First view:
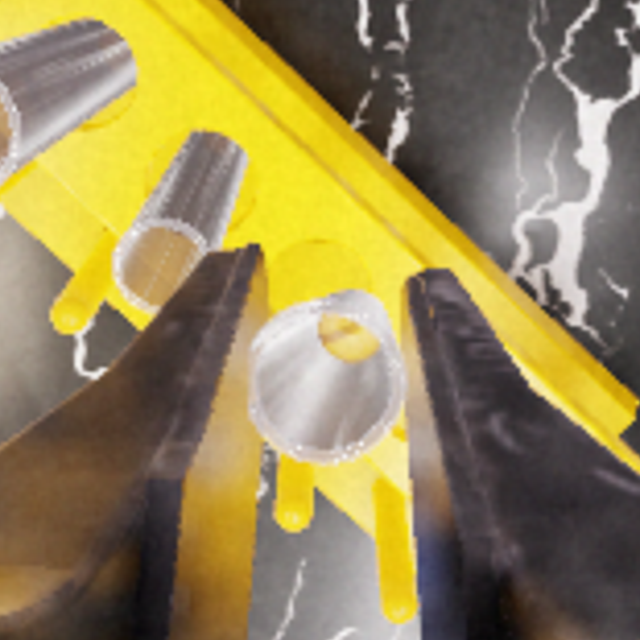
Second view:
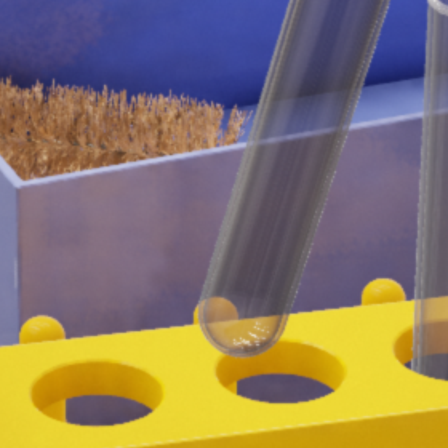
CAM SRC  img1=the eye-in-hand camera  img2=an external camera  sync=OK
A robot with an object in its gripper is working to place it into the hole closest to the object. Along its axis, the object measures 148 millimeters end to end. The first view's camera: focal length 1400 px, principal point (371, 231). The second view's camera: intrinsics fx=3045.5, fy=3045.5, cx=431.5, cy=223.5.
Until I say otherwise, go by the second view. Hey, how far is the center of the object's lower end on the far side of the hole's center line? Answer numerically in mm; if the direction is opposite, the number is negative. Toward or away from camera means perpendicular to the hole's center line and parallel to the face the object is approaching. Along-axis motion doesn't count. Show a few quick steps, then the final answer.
The second view: leading end at (231, 348), hole at (280, 370)
The first view: leading end at (352, 327), hole at (317, 292)
Let g be the gap along the axis, d the offset away from the second view's camera, and s the offset to the right in the second view
s ≈ -8.4 mm
In the second view it looks 3.5 mm out along the axis: 0.87 g + 0.49 d = 3.5
In the first view it looks 7.2 mm across the axis (right is positive): -0.84 d - 0.54 s = 7.2
Solving: g = 5.8 mm, d = -3.2 mm
=> -3.2

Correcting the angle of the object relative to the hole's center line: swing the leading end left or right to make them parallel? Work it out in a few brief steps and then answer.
Leading end at (231, 348)
50 mm back along its center line: (308, 100)
If it were straight, that would be at (237, 77)
The difference has a component of 71.7 px right
At about 6.21 px/mm, that's 71.7 / 6.21 = 11.5 mm
Its back end leans asin(11.5 / 50) = 13° that way, so its leading end points left
=> right

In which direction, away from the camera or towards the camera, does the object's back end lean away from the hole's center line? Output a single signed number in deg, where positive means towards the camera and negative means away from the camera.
6
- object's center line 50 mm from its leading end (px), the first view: (346, 337)
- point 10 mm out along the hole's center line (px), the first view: (316, 305)
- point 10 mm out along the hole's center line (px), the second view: (282, 318)
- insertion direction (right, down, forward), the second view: [-0.05, 0.89, 0.45]
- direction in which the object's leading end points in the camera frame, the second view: [-0.28, 0.82, 0.51]
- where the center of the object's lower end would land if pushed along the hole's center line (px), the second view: (231, 378)
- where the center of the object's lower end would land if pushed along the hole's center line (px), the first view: (351, 318)

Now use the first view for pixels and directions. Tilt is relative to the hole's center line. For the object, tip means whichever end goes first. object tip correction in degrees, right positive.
-2

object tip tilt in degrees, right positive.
2
